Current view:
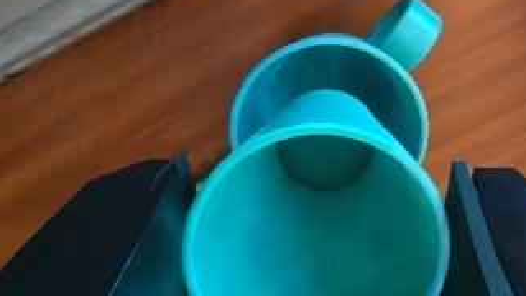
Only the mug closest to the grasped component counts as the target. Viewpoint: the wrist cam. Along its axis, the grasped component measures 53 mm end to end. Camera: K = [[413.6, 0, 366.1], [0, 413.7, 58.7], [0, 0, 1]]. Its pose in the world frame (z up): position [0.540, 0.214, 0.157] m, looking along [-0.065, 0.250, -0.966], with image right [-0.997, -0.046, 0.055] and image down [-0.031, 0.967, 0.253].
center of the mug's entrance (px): (330, 135)
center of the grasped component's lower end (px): (325, 141)
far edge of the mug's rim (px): (323, 216)
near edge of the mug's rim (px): (337, 45)
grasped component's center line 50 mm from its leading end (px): (319, 243)
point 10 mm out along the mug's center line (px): (328, 151)
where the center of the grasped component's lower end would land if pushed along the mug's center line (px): (326, 134)
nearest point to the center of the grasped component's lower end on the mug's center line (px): (329, 142)
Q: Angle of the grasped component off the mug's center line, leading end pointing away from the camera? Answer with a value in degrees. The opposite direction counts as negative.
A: 7
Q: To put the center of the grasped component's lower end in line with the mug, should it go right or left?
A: right
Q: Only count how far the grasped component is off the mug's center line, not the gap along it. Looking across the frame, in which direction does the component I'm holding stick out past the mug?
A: To the left.
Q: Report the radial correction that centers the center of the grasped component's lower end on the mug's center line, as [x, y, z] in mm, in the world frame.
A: [-1.0, 0.5, 0.0]
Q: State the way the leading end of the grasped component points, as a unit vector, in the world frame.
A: [0.02, 0.12, -0.99]
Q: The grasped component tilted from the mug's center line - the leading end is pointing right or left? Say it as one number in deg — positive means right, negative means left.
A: -1
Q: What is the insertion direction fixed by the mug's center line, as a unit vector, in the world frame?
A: [0.00, 0.00, -1.00]
